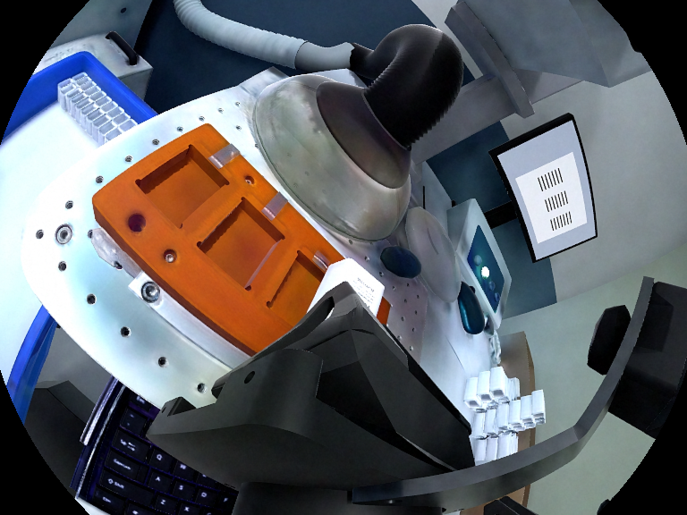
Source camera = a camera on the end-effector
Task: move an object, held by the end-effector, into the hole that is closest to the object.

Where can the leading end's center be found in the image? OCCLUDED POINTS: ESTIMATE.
(333, 309)
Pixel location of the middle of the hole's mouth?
(305, 293)
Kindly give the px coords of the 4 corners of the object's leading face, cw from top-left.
(328, 265), (362, 292), (339, 353), (297, 329)
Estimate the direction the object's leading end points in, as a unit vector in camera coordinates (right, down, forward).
[-0.62, 0.23, 0.75]
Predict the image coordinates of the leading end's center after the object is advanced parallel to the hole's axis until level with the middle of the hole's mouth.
(321, 312)
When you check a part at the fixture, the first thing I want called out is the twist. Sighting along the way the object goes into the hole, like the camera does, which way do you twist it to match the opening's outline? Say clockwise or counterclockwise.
clockwise
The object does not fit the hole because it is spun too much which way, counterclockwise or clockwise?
counterclockwise
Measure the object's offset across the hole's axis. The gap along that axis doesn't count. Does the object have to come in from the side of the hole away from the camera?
Yes
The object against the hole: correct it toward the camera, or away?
toward the camera
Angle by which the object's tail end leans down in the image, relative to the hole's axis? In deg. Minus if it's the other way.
4.6
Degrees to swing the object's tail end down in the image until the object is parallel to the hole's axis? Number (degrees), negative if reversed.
-4.6
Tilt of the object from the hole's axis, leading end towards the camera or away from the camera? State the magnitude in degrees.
8.6° away
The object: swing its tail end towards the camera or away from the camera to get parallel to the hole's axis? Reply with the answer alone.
Away
